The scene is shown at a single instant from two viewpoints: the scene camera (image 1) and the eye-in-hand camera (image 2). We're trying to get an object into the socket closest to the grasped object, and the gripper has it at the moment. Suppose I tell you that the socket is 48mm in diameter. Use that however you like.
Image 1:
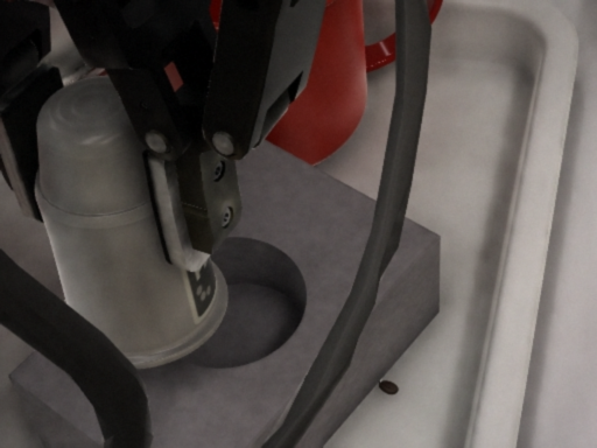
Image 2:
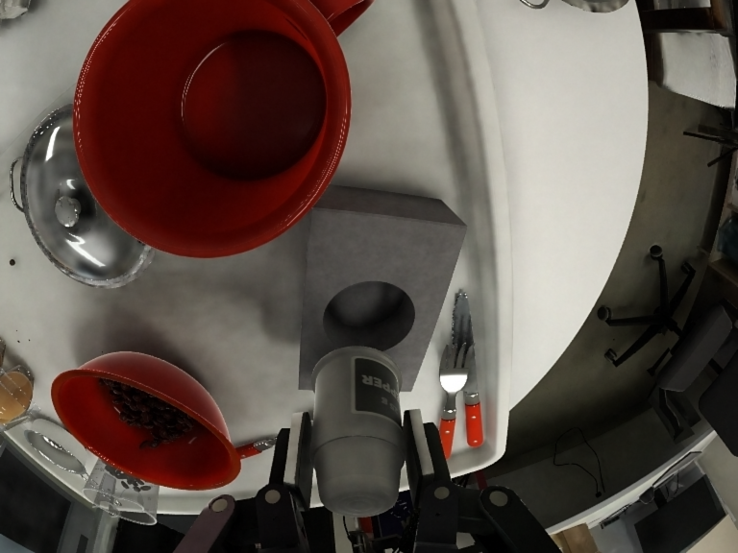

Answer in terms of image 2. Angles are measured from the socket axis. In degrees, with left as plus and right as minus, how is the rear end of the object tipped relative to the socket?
+4.2°
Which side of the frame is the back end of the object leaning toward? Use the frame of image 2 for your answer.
Left
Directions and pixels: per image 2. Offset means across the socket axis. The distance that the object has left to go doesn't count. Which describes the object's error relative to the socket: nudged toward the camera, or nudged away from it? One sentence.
It's nudged away from the camera.
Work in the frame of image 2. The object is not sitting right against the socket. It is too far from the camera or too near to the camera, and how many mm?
Too far from the camera, by 22.3 mm.
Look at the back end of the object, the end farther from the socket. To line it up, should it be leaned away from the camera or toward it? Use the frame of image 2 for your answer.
Away
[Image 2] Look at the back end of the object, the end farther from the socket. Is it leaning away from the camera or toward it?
Toward it
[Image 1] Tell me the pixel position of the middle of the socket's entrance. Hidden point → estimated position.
(226, 299)
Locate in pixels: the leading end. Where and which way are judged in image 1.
(146, 307)
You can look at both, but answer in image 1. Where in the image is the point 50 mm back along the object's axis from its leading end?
(110, 170)
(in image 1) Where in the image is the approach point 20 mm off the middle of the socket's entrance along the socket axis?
(217, 259)
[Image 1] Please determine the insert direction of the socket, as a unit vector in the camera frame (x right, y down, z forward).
[0.08, 0.63, 0.77]
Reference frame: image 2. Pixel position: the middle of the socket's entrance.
(369, 320)
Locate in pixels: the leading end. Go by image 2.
(356, 381)
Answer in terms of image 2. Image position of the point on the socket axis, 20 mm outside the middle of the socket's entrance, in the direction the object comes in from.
(374, 346)
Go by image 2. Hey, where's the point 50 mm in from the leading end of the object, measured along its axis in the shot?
(358, 460)
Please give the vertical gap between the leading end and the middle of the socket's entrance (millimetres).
19.9 mm
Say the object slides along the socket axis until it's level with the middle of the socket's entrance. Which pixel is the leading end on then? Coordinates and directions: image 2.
(353, 354)
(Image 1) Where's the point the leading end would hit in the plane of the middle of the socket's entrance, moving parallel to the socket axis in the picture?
(158, 347)
